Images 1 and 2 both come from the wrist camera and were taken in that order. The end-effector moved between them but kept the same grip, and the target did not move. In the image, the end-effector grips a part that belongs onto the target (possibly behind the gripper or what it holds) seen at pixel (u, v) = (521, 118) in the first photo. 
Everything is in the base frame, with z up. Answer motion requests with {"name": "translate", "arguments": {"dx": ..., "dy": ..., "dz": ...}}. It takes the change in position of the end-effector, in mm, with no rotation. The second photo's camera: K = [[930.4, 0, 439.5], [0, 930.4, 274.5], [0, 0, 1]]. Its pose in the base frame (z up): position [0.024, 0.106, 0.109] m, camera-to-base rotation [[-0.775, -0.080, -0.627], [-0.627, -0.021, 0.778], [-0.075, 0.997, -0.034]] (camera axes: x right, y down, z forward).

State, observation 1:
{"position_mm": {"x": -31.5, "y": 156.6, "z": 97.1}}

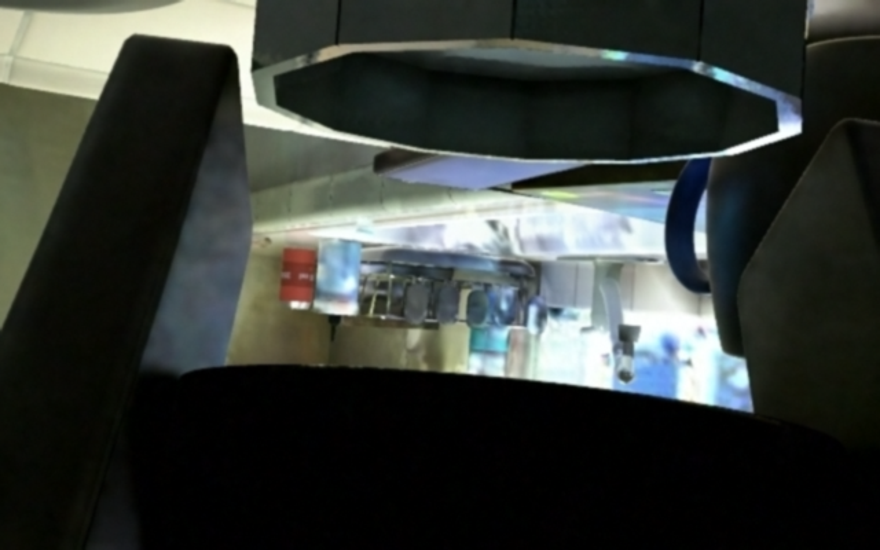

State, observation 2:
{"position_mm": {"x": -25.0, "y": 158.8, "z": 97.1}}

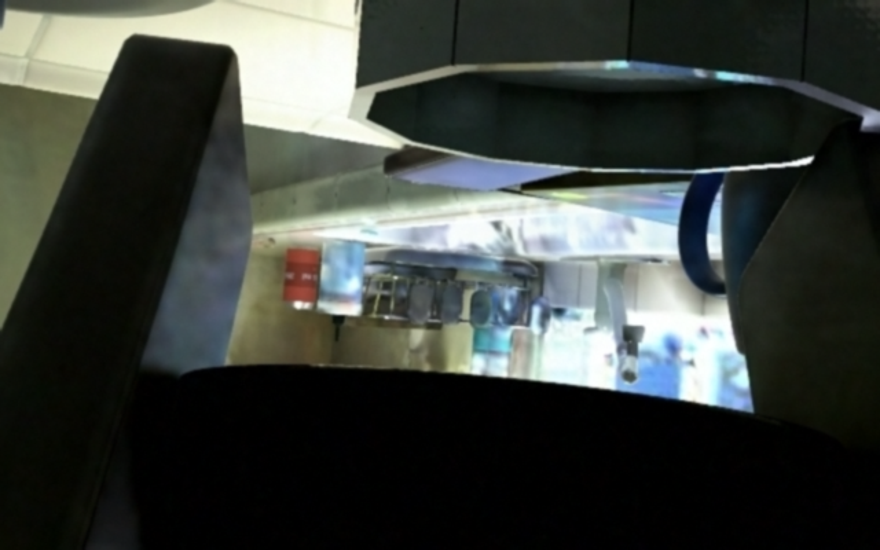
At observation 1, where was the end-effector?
{"x": -31.5, "y": 156.6, "z": 97.1}
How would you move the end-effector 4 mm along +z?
{"name": "translate", "arguments": {"dx": 0.0, "dy": 0.0, "dz": 4.0}}
